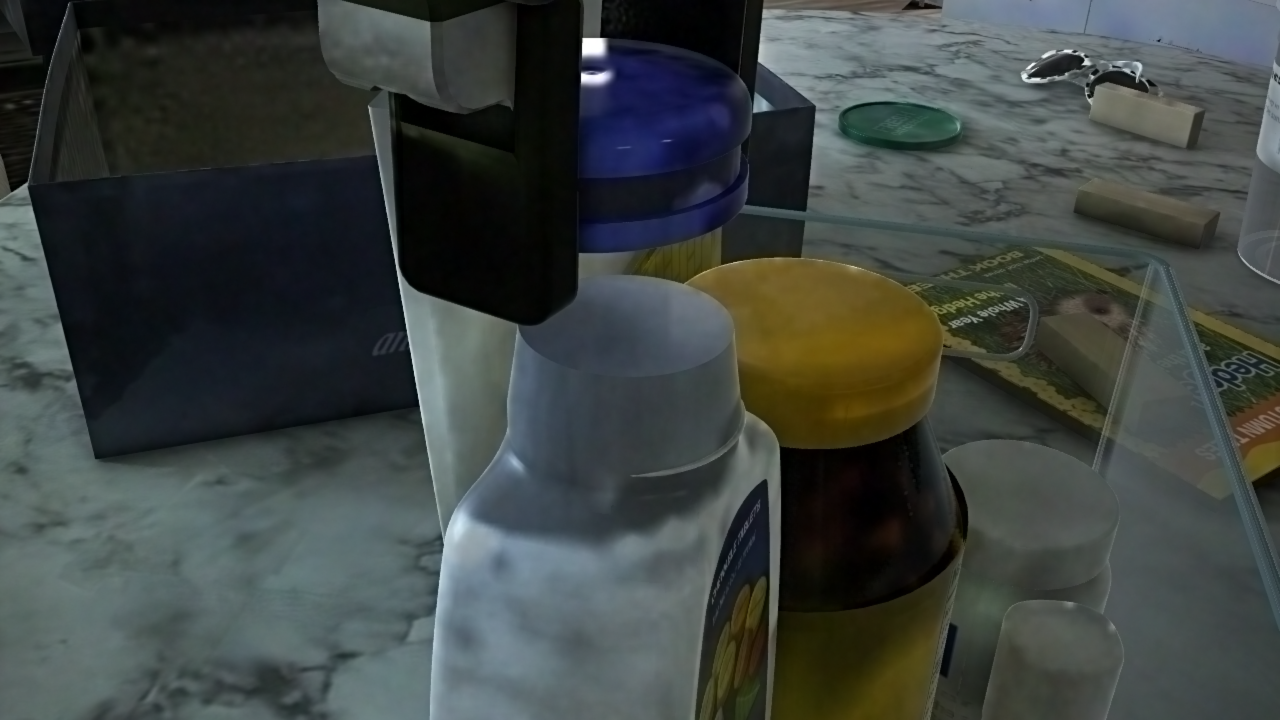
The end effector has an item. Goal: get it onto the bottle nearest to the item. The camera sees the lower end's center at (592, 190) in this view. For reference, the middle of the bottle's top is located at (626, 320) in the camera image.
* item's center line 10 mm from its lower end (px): (591, 115)
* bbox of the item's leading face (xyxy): [436, 138, 747, 254]
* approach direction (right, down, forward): [-0.02, 0.86, 0.51]
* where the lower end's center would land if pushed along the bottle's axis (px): (592, 329)
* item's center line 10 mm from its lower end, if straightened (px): (592, 115)
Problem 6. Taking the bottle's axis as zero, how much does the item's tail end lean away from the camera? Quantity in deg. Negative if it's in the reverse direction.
+1
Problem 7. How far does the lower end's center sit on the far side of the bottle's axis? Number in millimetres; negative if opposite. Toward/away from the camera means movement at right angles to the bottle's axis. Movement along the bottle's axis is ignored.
-2.8
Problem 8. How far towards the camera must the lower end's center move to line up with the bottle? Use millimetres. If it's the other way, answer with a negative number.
-2.8
